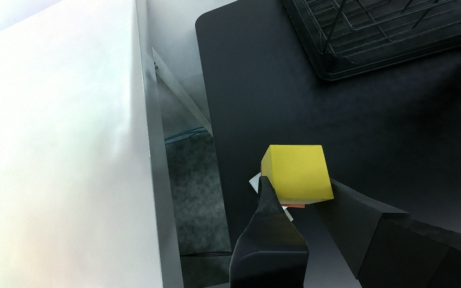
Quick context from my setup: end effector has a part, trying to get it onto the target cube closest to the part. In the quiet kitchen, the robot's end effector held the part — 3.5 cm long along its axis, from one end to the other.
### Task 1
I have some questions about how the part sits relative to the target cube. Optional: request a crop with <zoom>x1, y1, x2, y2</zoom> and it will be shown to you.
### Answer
<zoom>250, 140, 350, 240</zoom>
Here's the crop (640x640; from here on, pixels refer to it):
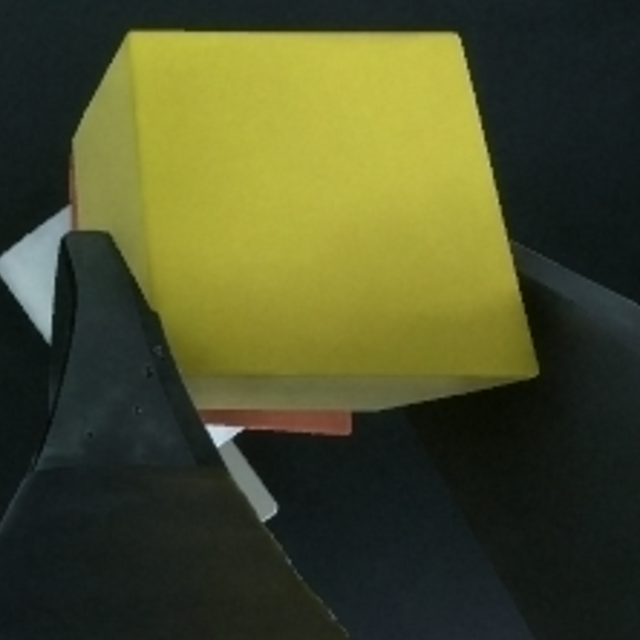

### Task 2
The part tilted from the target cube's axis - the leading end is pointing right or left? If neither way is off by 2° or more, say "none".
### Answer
left

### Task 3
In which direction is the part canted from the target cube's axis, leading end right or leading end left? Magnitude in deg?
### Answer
left, 11°
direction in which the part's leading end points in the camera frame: [0.02, 0.42, 0.91]
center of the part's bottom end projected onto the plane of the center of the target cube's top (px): [212, 270]
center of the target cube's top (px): [203, 284]
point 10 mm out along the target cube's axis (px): [210, 278]
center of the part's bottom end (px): [216, 266]

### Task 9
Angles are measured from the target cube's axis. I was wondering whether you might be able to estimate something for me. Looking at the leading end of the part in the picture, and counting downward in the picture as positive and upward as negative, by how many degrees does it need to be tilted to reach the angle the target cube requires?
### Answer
-7°
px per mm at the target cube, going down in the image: 7.8
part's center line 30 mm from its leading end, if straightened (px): [244, 241]

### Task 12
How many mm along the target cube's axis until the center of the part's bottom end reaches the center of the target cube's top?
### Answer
Can't tell exactly from nearly end-on: about 1 to 17 mm. A look from the side would settle it.
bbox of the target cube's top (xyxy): [68, 149, 356, 437]

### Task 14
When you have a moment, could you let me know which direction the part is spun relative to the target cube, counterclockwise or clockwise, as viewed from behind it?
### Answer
Counterclockwise

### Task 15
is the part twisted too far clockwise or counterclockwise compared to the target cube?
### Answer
counterclockwise

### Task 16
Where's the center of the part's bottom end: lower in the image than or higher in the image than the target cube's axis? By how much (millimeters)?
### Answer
higher, 2 mm

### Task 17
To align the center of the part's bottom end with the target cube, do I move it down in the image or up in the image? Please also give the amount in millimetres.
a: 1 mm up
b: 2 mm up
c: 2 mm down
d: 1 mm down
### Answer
c
